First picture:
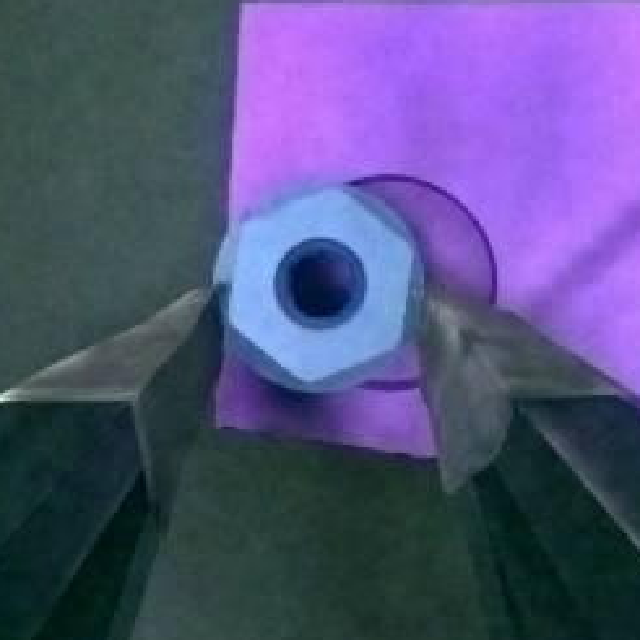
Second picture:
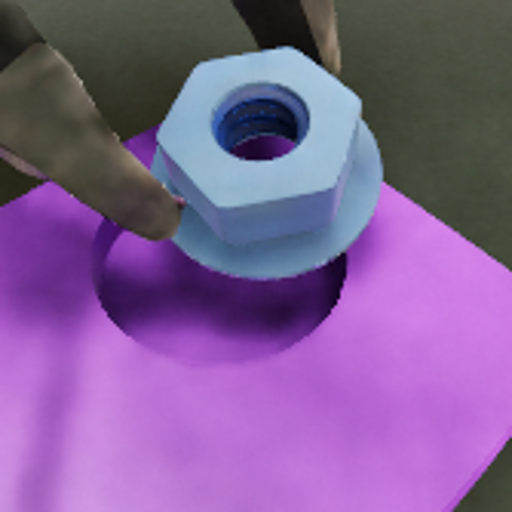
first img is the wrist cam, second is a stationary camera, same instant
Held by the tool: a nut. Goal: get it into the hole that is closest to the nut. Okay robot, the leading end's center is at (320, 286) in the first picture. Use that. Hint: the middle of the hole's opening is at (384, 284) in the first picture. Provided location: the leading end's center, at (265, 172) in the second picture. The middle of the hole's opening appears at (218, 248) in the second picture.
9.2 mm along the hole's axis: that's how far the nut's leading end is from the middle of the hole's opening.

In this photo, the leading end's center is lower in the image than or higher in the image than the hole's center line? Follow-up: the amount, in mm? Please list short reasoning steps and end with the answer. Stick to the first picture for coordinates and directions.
Leading end at (320, 286), hole at (384, 284)
Gap along the axis ≈ 9.2 mm
Pushed straight in, it lands at (331, 282)
Its miss has a component of 1.0 px up in the image
Scale that way ≈ 5.56 px/mm
Offset = 1.0 / 5.56 = 0.2 mm
So: 0.2 mm higher
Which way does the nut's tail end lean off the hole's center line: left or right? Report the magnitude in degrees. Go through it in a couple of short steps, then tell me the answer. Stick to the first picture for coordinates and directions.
Leading end at (320, 286)
10 mm back along its center line: (321, 284)
If it were straight, that would be at (304, 290)
The difference has a component of 16.0 px right
At about 6.86 px/mm, that's 16.0 / 6.86 = 2.3 mm
Its tail end leans asin(2.3 / 10) = 13° that way, so its leading end points left
So: 13° right
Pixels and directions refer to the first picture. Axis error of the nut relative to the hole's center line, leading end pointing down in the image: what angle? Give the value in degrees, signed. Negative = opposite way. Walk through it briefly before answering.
Leading end at (320, 286)
10 mm back along its center line: (321, 284)
If it were straight, that would be at (304, 290)
The difference has a component of 6.0 px up in the image
At about 7.02 px/mm, that's 6.0 / 7.02 = 0.9 mm
Its tail end leans asin(0.9 / 10) = 5° that way, so its leading end points down in the image
So: 5
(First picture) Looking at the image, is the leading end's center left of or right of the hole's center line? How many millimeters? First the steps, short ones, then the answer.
Leading end at (320, 286), hole at (384, 284)
Gap along the axis ≈ 9.2 mm
Pushed straight in, it lands at (331, 282)
Its miss has a component of 53.0 px left
Scale that way ≈ 5.51 px/mm
Offset = 53.0 / 5.51 = 9.6 mm
So: 9.6 mm left
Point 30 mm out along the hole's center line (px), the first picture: (361, 299)
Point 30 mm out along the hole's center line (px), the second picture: (213, 80)
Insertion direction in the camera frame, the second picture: [0.06, 0.76, 0.65]
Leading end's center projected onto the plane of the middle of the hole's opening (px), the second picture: (263, 214)
